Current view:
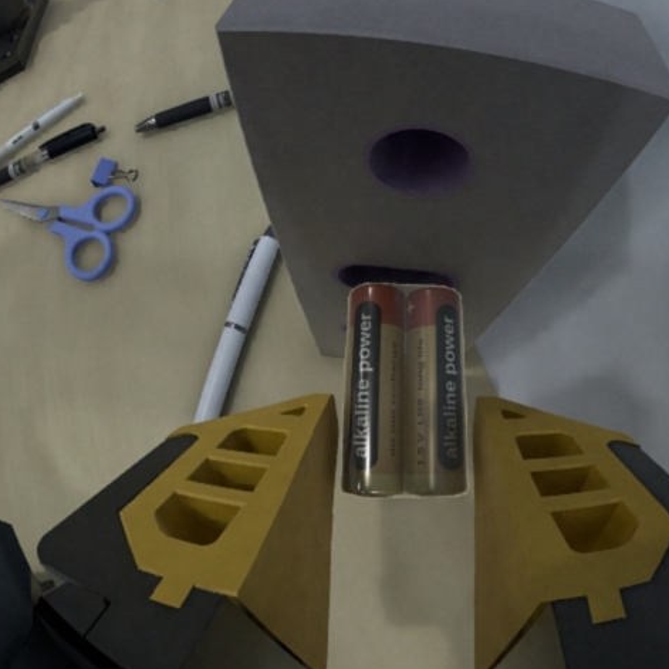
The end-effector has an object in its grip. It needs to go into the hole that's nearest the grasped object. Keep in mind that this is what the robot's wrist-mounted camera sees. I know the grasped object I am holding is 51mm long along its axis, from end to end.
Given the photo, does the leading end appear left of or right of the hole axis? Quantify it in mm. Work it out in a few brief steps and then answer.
Leading end at (406, 290), hole at (395, 281)
Gap along the axis ≈ 3.8 mm
Pushed straight in, it lands at (407, 277)
Its miss has a component of 11.4 px right
Scale that way ≈ 3.82 px/mm
Offset = 11.4 / 3.82 = 3.0 mm
Answer: right, 3.0 mm
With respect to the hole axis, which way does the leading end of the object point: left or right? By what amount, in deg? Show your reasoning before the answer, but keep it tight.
Leading end at (406, 290)
50 mm back along its center line: (405, 494)
If it were straight, that would be at (392, 493)
The difference has a component of 12.8 px right
At about 4.49 px/mm, that's 12.8 / 4.49 = 2.9 mm
Its rear end leans asin(2.9 / 50) = 3° that way, so its leading end points left
Answer: left, 3°
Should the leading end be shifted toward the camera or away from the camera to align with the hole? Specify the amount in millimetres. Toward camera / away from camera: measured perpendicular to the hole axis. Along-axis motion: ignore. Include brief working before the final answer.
Leading end at (406, 290), hole at (395, 281)
Gap along the axis ≈ 3.8 mm
Pushed straight in, it lands at (407, 277)
Its miss has a component of 5.6 px toward the camera
Scale that way ≈ 1.52 px/mm
Offset = 5.6 / 1.52 = 3.7 mm
Answer: away, 3.7 mm
